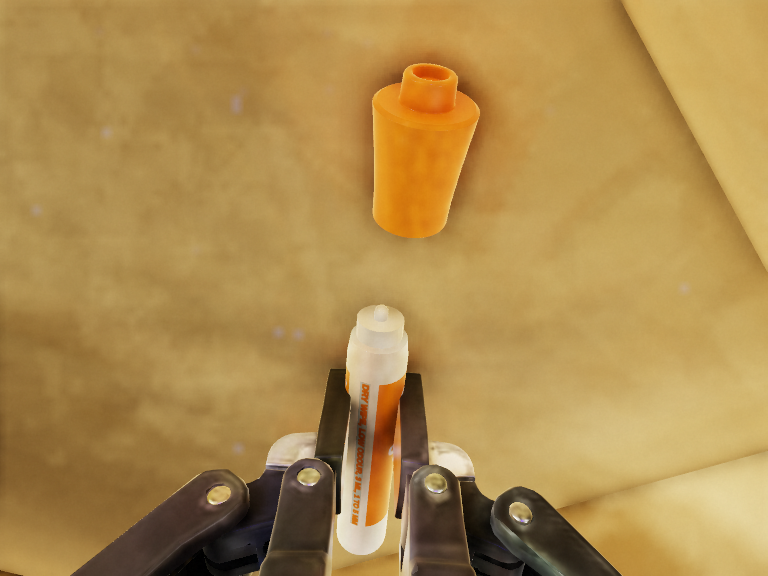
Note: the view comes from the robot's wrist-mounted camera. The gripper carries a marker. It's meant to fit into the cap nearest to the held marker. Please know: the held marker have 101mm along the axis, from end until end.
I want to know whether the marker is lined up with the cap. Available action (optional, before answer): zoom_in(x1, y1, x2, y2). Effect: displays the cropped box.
zoom_in(130, 100, 500, 470)
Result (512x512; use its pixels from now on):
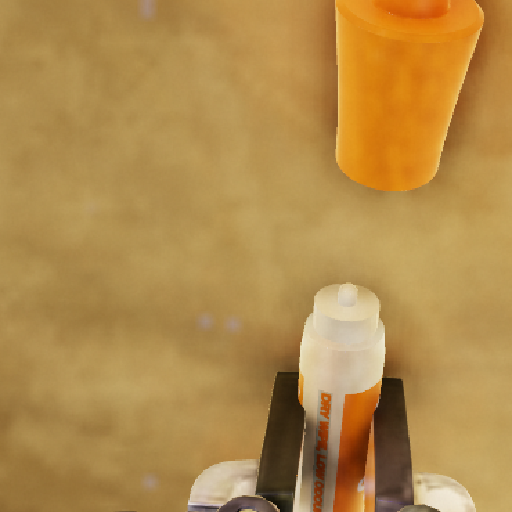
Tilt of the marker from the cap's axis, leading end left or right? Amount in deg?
2° left
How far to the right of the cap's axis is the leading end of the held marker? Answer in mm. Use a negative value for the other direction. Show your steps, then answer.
Leading end at (348, 284), cap at (387, 158)
Gap along the axis ≈ 32.9 mm
Pushed straight in, it lands at (366, 139)
Its miss has a component of 22.8 px left
Scale that way ≈ 6.57 px/mm
Offset = 22.8 / 6.57 = 3.5 mm
Answer: -3.5
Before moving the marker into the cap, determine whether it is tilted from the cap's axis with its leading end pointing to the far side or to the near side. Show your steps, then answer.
Leading end at (348, 284)
50 mm back along its center line: (331, 466)
If it were straight, that would be at (331, 425)
The difference has a component of 43.0 px to the near side
At about 3.83 px/mm, that's 43.0 / 3.83 = 11.2 mm
Its rear end leans asin(11.2 / 50) = 13° that way, so its leading end points to the far side
Answer: far side
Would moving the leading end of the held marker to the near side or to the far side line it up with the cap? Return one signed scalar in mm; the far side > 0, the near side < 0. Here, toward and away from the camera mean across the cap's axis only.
-4.4
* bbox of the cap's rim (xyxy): [341, 132, 433, 187]
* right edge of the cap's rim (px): (433, 165)
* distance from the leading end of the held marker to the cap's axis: 5.6 mm
